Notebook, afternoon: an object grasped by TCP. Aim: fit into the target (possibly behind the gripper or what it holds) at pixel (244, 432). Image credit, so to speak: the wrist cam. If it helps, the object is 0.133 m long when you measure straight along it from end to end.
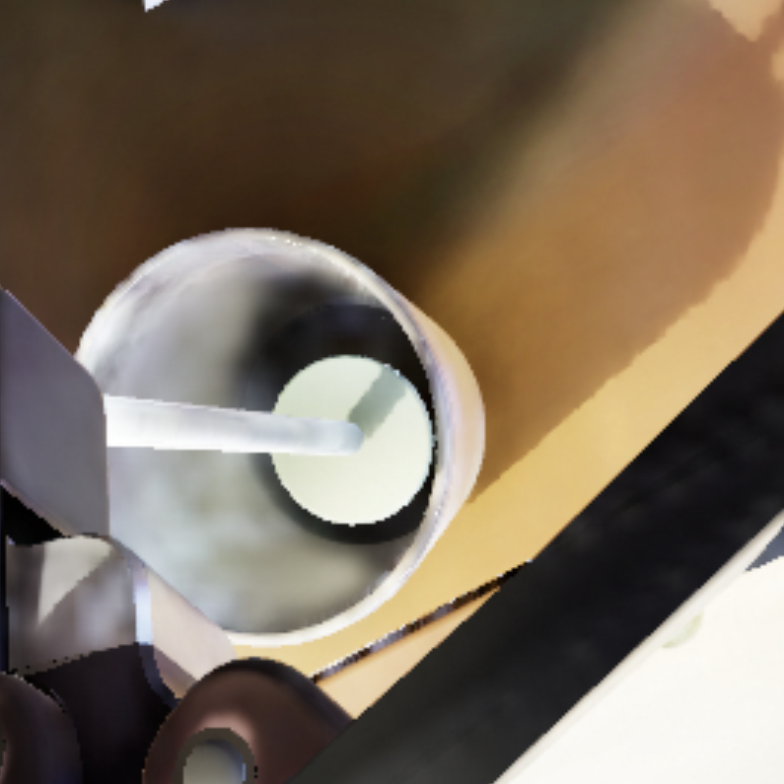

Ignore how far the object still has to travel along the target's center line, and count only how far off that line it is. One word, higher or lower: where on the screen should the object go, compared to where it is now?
higher
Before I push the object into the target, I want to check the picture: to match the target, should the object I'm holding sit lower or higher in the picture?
higher
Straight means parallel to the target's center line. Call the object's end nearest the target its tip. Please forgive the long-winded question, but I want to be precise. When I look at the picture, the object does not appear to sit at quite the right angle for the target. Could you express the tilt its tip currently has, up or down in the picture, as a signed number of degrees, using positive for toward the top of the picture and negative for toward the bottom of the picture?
-3°
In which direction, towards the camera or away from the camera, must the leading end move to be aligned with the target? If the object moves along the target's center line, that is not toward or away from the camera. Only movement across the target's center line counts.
Away
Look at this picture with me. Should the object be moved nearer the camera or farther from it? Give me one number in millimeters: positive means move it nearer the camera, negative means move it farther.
-18.8 mm
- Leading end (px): [351, 438]
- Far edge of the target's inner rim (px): [72, 451]
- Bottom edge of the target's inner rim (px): [271, 634]
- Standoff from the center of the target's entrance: 3.4 mm
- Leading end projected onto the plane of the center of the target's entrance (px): [357, 438]
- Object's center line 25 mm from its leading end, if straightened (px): [301, 445]
